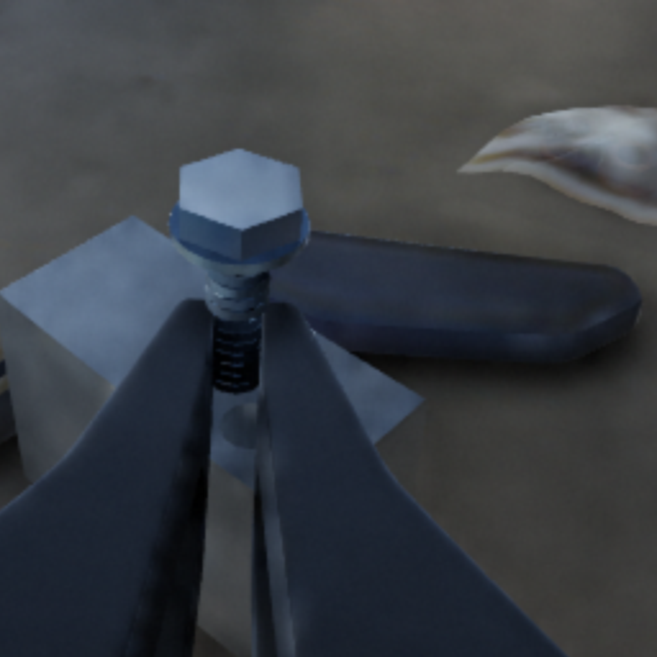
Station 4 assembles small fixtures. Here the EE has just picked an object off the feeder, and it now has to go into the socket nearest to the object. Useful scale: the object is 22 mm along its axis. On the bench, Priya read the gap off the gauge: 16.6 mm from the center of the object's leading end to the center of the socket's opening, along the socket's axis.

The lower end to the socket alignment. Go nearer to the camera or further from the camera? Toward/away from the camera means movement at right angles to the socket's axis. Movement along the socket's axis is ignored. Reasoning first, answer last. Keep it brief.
Lower end at (235, 372), socket at (250, 425)
Gap along the axis ≈ 16.6 mm
Pushed straight in, it lands at (234, 482)
Its miss has a component of 57.2 px nearer to the camera
Scale that way ≈ 7.06 px/mm
Offset = 57.2 / 7.06 = 8.1 mm
Answer: further

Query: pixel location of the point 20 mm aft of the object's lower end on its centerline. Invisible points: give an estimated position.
(239, 202)

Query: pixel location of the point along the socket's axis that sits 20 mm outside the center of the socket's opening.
(253, 289)

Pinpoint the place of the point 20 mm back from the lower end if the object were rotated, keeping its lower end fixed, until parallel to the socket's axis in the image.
(236, 204)

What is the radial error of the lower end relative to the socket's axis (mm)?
8.3 mm
